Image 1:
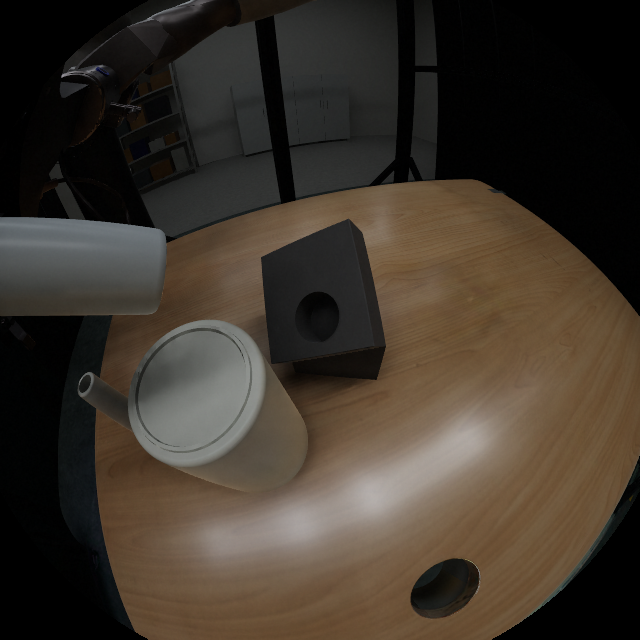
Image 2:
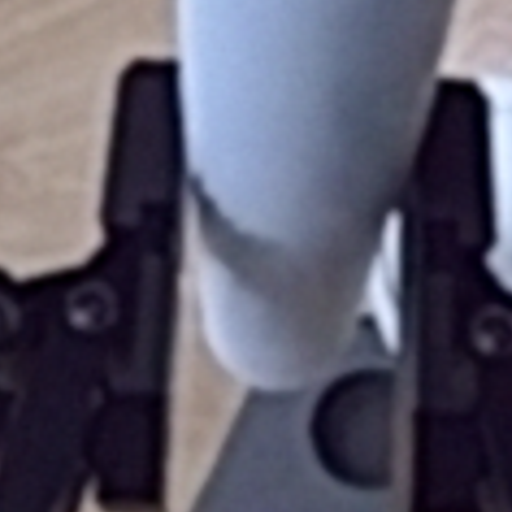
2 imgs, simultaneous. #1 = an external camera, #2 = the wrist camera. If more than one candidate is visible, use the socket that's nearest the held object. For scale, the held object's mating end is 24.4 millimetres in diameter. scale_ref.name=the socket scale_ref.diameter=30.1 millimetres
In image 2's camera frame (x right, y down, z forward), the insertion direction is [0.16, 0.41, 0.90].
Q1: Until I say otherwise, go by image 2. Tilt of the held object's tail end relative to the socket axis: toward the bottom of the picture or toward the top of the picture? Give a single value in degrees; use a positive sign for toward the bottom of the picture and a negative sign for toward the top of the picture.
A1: 1
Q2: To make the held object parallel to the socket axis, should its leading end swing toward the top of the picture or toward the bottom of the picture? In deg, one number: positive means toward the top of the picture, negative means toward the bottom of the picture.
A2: -1
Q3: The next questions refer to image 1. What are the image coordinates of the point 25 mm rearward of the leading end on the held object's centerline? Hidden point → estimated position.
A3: [74, 267]
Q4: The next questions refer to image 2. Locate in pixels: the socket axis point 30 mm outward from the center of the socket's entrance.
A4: [358, 403]
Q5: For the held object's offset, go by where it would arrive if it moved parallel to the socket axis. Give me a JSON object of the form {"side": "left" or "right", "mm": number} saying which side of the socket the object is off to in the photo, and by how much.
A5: {"side": "left", "mm": 6}
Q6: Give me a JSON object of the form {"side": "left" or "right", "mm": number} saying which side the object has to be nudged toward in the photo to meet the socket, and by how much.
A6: {"side": "right", "mm": 6}
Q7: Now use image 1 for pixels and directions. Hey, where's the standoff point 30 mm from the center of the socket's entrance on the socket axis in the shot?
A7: [284, 310]
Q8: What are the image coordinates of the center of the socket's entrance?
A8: [316, 316]
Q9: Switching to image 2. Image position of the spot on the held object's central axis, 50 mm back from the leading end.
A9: [290, 223]
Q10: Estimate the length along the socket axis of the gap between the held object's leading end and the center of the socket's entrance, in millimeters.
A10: 97 mm
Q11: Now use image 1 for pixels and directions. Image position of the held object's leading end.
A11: [157, 271]
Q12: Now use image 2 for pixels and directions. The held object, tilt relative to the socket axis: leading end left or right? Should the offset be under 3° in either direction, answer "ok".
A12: left
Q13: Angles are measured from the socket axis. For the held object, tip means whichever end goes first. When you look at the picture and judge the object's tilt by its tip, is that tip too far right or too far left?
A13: The tip is too far left.
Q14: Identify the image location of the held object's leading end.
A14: [279, 321]
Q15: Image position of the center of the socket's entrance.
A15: [370, 427]
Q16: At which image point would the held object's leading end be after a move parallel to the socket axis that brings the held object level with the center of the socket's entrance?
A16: [344, 426]
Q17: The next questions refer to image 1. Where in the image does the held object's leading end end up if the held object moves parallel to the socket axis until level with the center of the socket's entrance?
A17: [324, 311]
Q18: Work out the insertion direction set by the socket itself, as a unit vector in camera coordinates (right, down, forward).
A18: [0.50, 0.09, 0.86]
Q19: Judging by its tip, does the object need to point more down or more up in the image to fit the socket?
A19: down
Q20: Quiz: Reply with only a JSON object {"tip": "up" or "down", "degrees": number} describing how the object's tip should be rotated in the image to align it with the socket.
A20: {"tip": "down", "degrees": 8}
